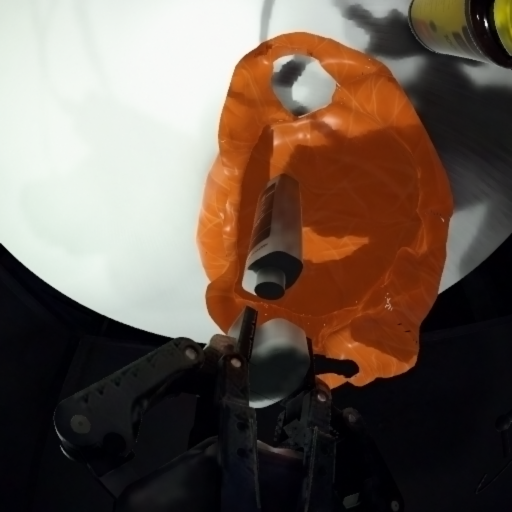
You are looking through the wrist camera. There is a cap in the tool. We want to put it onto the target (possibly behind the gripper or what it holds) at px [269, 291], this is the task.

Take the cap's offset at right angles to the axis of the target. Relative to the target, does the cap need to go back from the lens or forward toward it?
Forward toward the lens, 5.3 mm.
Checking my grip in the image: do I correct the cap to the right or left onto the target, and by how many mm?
Left, 2.5 mm
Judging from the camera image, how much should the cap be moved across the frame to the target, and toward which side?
2.5 mm toward the left
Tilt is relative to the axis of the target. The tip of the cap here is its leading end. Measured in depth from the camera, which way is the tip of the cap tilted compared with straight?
Away from the camera
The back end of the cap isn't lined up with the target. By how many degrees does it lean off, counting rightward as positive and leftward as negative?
+3°
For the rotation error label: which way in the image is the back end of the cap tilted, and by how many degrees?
Right, 3°
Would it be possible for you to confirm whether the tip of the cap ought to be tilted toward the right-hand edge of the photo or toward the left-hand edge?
It ought to be tilted toward the right-hand edge.
